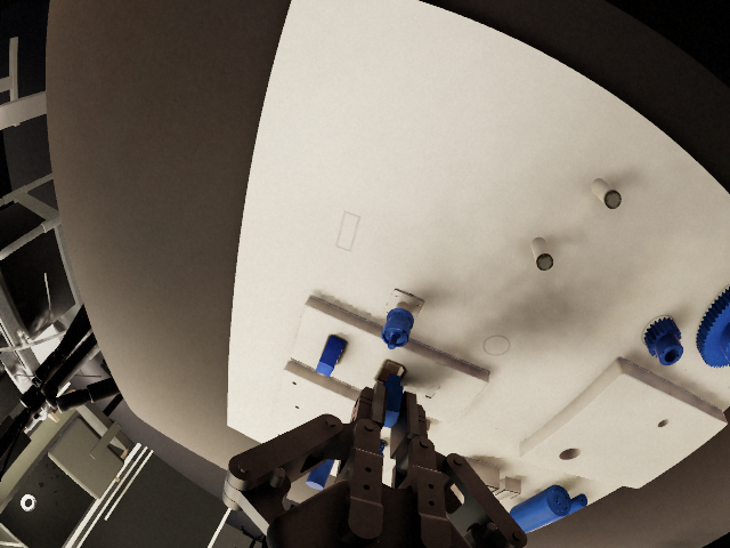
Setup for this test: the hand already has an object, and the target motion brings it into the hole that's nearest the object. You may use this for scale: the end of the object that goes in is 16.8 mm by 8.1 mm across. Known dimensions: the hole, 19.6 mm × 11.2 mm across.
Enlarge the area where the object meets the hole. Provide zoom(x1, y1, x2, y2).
zoom(350, 330, 470, 450)
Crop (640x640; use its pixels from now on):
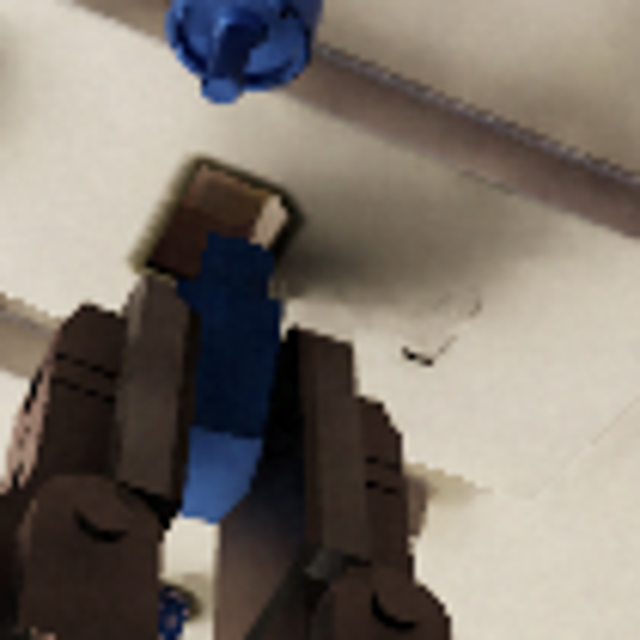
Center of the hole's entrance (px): (217, 237)
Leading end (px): (232, 278)
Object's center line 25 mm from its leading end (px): (193, 469)
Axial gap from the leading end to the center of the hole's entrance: 3.0 mm
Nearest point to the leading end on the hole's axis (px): (212, 256)
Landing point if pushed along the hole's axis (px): (238, 259)
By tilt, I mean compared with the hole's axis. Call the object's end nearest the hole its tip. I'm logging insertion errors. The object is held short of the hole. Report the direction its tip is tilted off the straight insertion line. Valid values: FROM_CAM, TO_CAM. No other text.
TO_CAM
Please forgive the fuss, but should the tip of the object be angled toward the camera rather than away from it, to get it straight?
No
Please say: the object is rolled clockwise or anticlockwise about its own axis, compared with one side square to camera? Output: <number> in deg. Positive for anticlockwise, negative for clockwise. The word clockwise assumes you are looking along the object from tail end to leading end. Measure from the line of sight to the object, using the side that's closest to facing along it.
-1
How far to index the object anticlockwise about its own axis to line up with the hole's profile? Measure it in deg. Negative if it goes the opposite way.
-13
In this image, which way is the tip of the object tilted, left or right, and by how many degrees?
Left, 4 degrees
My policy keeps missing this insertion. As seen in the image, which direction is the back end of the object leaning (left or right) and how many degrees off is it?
Right, 4 degrees
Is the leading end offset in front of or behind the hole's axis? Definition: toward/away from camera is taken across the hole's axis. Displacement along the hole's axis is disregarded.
Behind
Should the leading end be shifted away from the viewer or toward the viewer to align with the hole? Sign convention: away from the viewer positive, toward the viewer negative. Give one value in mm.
-2.8
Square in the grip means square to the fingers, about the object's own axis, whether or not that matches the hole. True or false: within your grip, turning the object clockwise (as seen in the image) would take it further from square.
False
